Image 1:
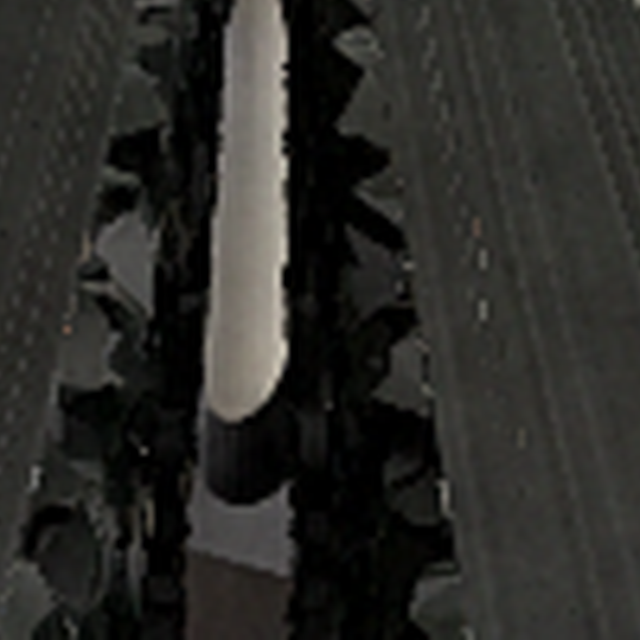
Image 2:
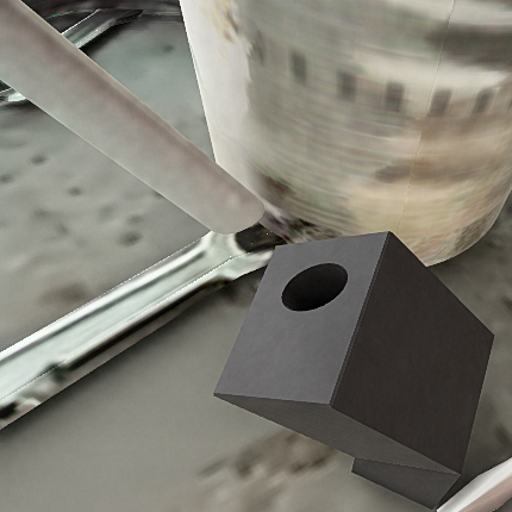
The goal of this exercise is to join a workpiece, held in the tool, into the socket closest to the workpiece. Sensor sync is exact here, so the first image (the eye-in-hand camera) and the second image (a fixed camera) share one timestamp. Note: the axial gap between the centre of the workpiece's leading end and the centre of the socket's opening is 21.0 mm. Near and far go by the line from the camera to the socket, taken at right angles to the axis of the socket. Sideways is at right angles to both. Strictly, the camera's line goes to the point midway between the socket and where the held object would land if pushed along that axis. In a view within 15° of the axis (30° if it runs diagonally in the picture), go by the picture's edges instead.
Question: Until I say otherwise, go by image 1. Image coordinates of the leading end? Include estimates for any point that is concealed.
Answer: (246, 367)
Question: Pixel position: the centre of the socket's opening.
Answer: (254, 436)
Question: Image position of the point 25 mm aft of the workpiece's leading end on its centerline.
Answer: (251, 219)
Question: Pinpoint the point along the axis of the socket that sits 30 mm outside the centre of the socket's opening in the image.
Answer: (256, 288)
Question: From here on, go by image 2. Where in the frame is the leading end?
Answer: (240, 219)
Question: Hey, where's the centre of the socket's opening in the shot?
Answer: (313, 287)
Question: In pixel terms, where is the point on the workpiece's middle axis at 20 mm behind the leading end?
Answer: (124, 129)
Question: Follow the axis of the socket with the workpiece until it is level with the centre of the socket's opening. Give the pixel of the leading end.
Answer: (326, 285)
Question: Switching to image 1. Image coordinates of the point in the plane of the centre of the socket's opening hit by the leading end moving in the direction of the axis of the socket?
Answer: (245, 463)
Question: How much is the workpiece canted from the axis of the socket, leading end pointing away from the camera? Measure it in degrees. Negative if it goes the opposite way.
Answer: 0
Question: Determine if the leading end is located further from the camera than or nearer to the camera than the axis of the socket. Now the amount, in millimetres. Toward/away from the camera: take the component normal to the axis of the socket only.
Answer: 3.3 mm nearer
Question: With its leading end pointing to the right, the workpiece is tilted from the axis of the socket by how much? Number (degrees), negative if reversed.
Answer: -1
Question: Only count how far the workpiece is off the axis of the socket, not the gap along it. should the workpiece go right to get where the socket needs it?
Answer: yes
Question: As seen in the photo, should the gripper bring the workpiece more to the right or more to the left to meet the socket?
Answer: It should bring it more to the right.
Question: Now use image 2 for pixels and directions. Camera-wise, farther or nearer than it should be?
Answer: Nearer
